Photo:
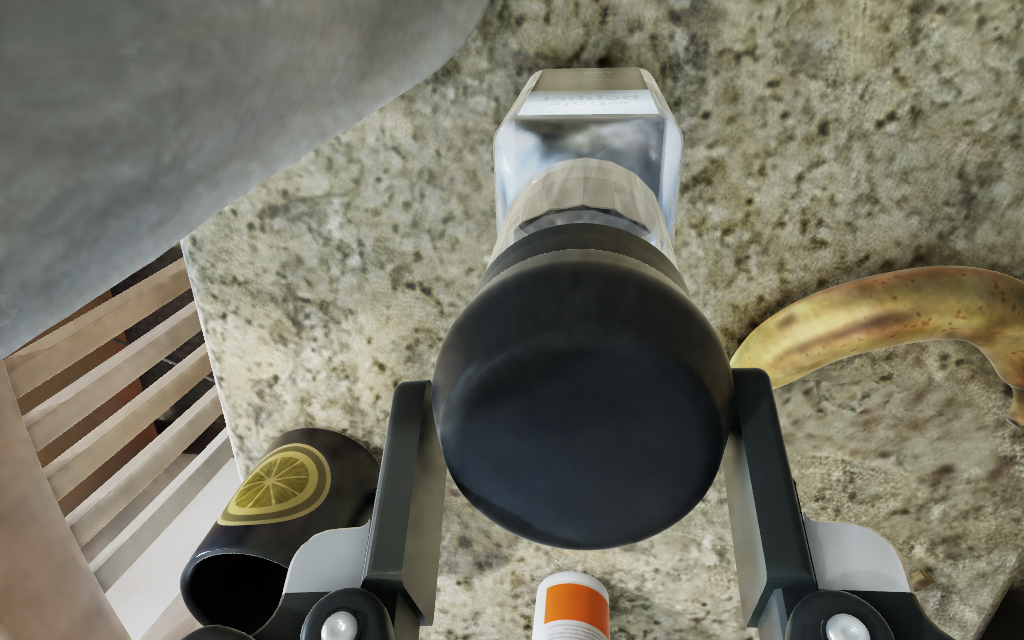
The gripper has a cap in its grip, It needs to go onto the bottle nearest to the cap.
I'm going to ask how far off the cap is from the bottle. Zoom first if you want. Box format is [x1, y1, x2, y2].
[460, 190, 840, 570]
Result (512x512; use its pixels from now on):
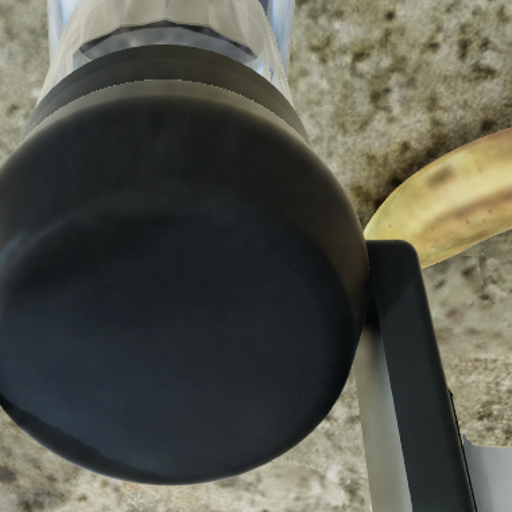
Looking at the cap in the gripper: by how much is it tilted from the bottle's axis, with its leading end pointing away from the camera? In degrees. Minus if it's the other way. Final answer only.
1
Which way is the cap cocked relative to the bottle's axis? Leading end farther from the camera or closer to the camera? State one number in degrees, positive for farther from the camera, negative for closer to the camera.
1
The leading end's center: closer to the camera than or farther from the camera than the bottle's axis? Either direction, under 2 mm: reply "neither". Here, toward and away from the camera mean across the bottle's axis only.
farther
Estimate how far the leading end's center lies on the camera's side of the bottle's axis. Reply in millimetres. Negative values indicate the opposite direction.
-3
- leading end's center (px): (161, 186)
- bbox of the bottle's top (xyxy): [33, 27, 293, 259]
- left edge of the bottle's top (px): (32, 144)
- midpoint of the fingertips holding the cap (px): (160, 269)
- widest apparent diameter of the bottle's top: 261 px
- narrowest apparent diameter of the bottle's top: 231 px
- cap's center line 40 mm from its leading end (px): (159, 344)
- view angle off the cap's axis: 28 deg
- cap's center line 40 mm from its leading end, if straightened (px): (153, 349)
